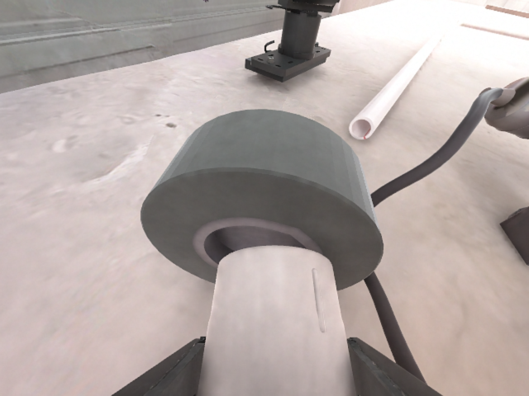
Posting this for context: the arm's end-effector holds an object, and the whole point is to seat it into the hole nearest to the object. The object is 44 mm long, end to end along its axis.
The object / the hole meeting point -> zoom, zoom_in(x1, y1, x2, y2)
zoom_in(160, 96, 460, 396)
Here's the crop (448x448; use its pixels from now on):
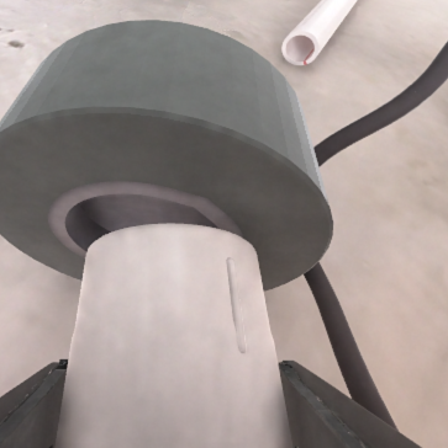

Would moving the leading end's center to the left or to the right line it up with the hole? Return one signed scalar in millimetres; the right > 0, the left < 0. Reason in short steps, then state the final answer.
Leading end at [170, 256], hole at [143, 240]
Gap along the axis ≈ 4.9 mm
Pushed straight in, it lands at [172, 238]
Its miss has a component of 28.2 px to the right
Scale that way ≈ 3.76 px/mm
Offset = 28.2 / 3.76 = 7.5 mm
Answer: -7.5

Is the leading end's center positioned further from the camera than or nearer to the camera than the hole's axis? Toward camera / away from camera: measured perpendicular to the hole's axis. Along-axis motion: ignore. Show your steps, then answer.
Leading end at [170, 256], hole at [143, 240]
Gap along the axis ≈ 4.9 mm
Pushed straight in, it lands at [172, 238]
Its miss has a component of 6.3 px nearer to the camera
Scale that way ≈ 1.74 px/mm
Offset = 6.3 / 1.74 = 3.6 mm
Answer: nearer

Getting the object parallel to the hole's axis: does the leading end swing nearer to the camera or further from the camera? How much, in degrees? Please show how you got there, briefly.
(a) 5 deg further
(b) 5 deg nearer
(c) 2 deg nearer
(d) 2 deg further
If it were straight, the object would be seen about 66° from end-on
It's seen about 71° from end-on
Its tail end leans 71 - 66 = 5° further from the camera, so its leading end points nearer to the camera
Answer: a

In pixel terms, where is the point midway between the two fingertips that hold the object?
[171, 389]

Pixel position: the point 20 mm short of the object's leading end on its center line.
[171, 350]

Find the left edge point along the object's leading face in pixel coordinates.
[87, 253]

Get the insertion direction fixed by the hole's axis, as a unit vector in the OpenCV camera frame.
[0.14, -0.73, 0.67]

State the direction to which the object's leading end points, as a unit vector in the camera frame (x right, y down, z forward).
[0.02, -0.80, 0.61]

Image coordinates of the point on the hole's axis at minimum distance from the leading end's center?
[140, 258]

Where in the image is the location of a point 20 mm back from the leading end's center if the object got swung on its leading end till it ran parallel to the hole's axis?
[160, 347]
